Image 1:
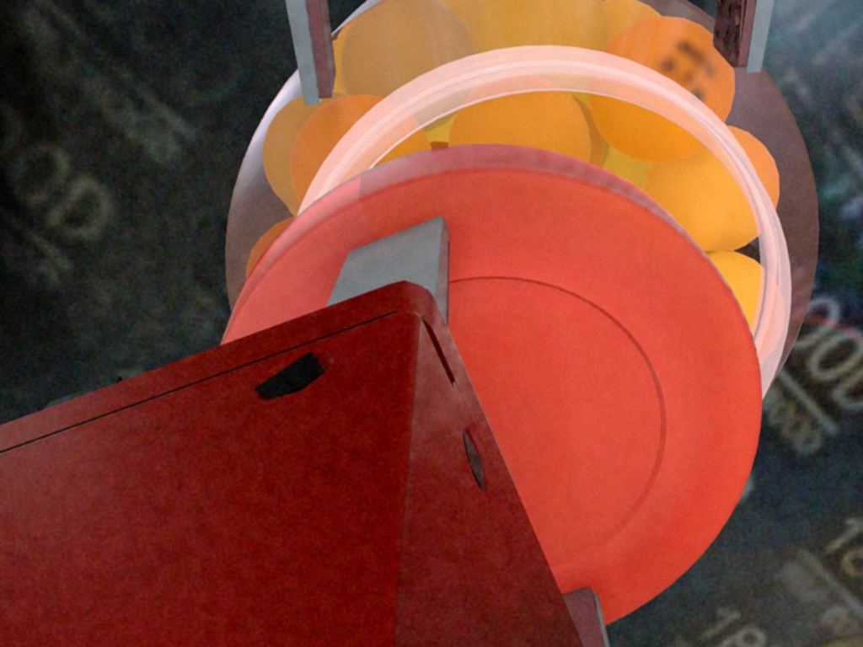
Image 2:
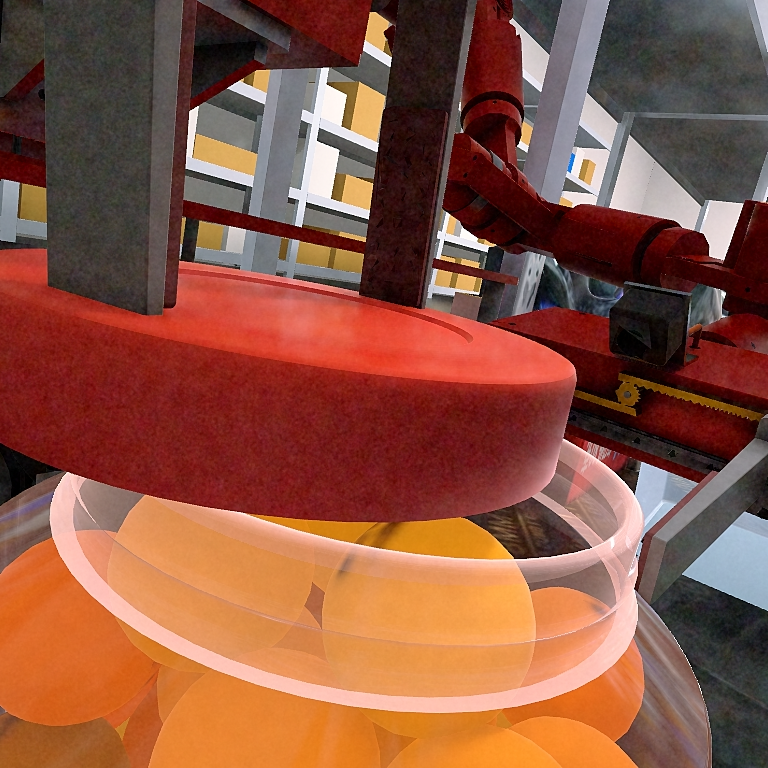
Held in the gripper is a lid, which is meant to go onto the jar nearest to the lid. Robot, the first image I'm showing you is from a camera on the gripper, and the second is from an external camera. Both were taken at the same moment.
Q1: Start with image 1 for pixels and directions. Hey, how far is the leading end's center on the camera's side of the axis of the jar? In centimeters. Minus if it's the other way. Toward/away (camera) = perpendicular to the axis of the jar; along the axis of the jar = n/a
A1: -1.2

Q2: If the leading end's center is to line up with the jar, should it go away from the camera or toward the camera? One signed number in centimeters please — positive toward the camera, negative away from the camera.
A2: 1.2

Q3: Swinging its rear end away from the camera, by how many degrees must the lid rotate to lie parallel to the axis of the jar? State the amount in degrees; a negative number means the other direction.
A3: -0.9
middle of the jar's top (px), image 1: (542, 331)
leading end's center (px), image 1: (479, 399)
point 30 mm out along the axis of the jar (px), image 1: (562, 387)
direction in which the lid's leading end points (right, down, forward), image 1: [-0.03, -0.40, 0.92]
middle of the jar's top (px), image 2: (372, 427)
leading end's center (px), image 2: (282, 390)
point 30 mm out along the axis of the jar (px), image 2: (399, 302)
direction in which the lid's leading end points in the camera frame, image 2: [-0.19, 0.96, 0.22]
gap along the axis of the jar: 0.4 cm
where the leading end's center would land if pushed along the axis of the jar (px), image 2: (279, 408)
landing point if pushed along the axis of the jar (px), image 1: (478, 391)
